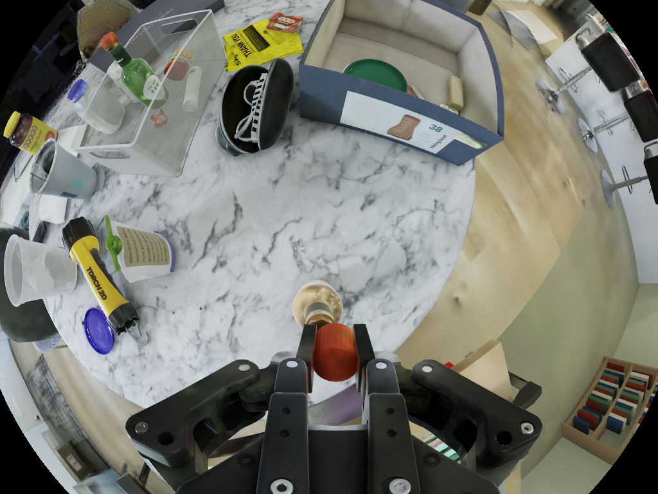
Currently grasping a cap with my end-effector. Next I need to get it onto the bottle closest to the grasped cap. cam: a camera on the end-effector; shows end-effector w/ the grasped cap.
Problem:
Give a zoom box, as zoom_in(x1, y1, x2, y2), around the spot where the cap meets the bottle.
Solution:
zoom_in(290, 290, 390, 390)
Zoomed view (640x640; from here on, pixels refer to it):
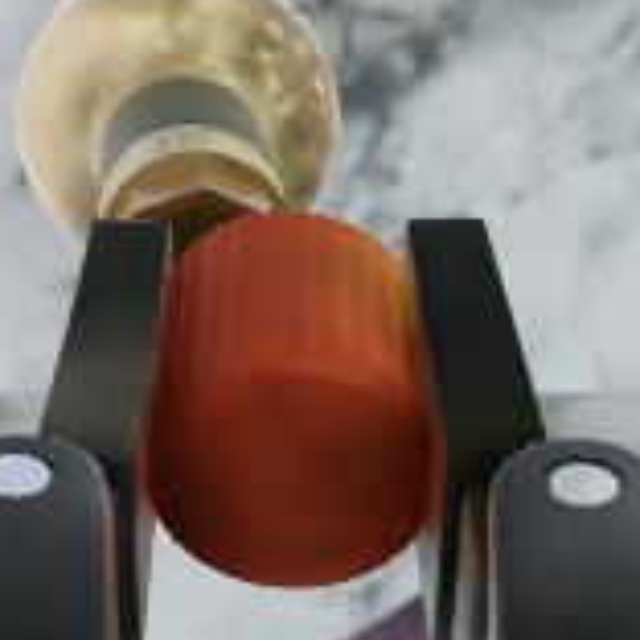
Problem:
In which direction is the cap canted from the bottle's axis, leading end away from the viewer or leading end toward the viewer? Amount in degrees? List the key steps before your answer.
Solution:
Leading end at (291, 325)
20 mm back along its center line: (290, 461)
If it were straight, that would be at (317, 403)
The difference has a component of 52.7 px away from the viewer
At about 12.08 px/mm, that's 52.7 / 12.08 = 4.4 mm
Its tail end leans asin(4.4 / 20) = 13° that way, so its leading end points toward the viewer
=> toward, 13°
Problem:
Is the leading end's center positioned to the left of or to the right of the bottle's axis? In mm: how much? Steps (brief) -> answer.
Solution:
Leading end at (291, 325), bottle at (202, 282)
Gap along the axis ≈ 16.2 mm
Pushed straight on, it lands at (275, 275)
Its miss has a component of 72.7 px to the right
Scale that way ≈ 10.39 px/mm
Offset = 72.7 / 10.39 = 7.0 mm
=> right, 7.0 mm
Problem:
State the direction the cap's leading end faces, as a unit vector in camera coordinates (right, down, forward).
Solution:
[0.03, -0.17, 0.98]
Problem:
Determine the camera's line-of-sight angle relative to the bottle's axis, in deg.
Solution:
16°
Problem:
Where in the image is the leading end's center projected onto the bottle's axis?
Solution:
(210, 333)
